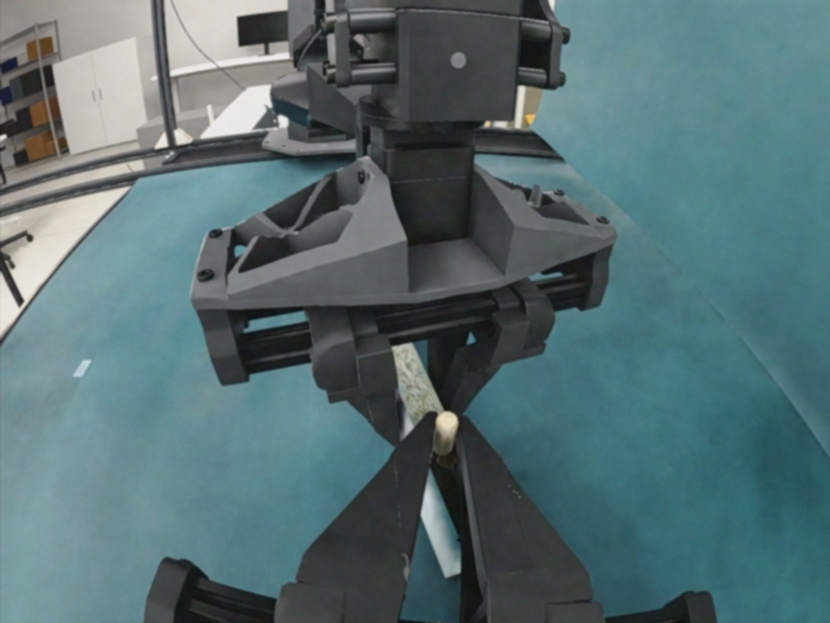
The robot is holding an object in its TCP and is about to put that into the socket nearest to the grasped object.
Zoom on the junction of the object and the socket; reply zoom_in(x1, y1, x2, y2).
zoom_in(390, 380, 490, 480)
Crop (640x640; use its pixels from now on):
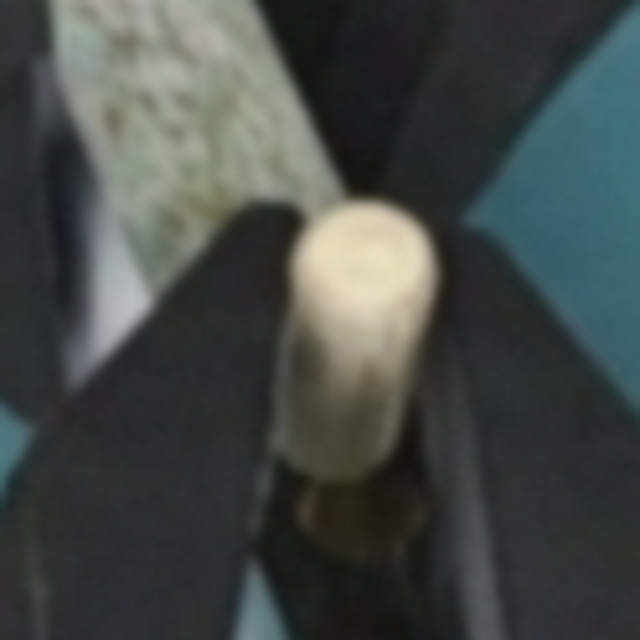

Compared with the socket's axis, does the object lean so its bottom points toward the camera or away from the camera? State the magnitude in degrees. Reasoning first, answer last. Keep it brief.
If it were straight, the object would be seen about 33° from end-on
It's seen about 26° from end-on
Its top leans 33 - 26 = 7° toward the camera, so its bottom points away from the camera
Answer: away, 7 degrees

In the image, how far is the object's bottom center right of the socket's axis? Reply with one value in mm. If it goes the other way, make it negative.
-2.9

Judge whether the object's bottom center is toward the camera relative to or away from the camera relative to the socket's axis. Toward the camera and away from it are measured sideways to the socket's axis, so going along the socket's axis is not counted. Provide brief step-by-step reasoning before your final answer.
Bottom at (330, 436), socket at (363, 505)
Gap along the axis ≈ 1.5 mm
Pushed straight in, it lands at (327, 448)
Its miss has a component of 50.1 px away from the camera
Scale that way ≈ 13.3 px/mm
Offset = 50.1 / 13.3 = 3.8 mm
Answer: away

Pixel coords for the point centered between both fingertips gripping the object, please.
(371, 262)

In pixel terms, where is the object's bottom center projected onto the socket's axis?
(366, 493)
